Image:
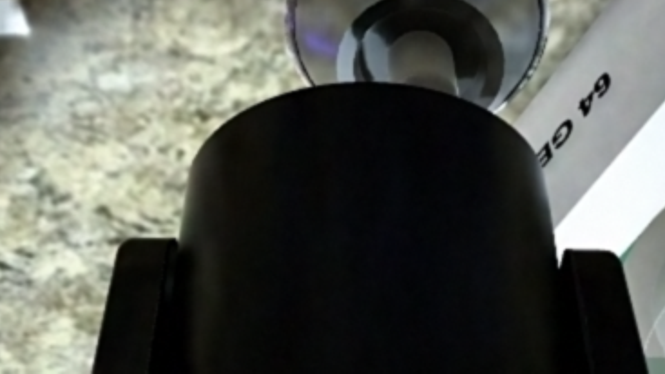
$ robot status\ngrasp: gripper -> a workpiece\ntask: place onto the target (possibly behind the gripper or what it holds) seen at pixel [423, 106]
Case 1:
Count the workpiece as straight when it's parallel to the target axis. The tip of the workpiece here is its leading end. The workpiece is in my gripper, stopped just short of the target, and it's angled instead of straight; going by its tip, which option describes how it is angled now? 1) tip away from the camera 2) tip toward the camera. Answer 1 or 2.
2
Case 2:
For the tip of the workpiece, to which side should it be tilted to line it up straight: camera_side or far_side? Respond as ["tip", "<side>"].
["tip", "far_side"]
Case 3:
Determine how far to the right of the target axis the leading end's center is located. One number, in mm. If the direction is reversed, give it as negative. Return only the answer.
-9.5
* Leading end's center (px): [365, 201]
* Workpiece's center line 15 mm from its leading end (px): [365, 292]
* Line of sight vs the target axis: 30°
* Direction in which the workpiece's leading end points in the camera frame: [0.02, -0.71, 0.70]
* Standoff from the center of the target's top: 27.5 mm
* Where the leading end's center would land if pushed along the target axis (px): [366, 106]
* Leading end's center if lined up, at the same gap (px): [432, 201]
